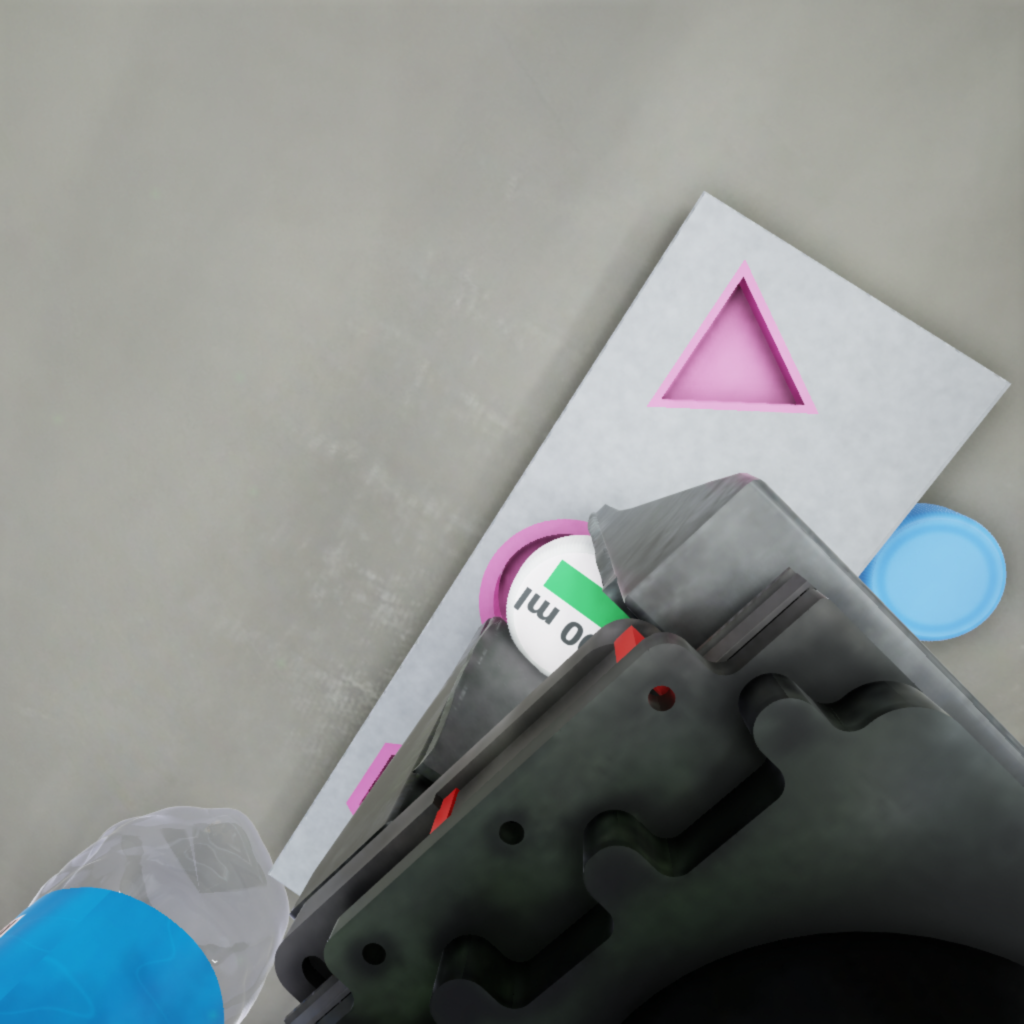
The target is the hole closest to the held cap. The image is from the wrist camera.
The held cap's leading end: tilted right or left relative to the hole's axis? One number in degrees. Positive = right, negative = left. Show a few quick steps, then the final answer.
Leading end at [580, 603]
10 mm back along its center line: [578, 613]
If it were straight, that would be at [578, 616]
The difference has a component of 0.8 px left
At about 4.56 px/mm, that's 0.8 / 4.56 = 0.2 mm
Its rear end leans asin(0.2 / 10) = 1° that way, so its leading end points right
Final answer: 1

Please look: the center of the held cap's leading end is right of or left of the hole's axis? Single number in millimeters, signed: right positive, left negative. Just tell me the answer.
3.2

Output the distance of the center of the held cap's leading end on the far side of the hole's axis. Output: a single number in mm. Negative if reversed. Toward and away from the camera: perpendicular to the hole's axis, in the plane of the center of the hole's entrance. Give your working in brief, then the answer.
Leading end at [580, 603], hole at [566, 606]
Gap along the axis ≈ 11.2 mm
Pushed straight in, it lands at [583, 590]
Its miss has a component of 19.4 px toward the camera
Scale that way ≈ 3.83 px/mm
Offset = 19.4 / 3.83 = 5.1 mm
Final answer: -5.1

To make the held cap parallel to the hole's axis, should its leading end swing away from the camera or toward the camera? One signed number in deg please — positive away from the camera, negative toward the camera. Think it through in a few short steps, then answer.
If it were straight, the held cap would be seen about 17° from end-on
It's seen about 13° from end-on
Its rear end leans 17 - 13 = 4° toward the camera, so its leading end points away from the camera
Final answer: -4
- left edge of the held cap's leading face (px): [513, 587]
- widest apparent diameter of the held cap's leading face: 141 px
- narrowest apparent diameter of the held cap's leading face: 135 px
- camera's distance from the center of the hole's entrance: 18.0 cm
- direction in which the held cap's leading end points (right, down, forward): [0.15, -0.10, 0.98]
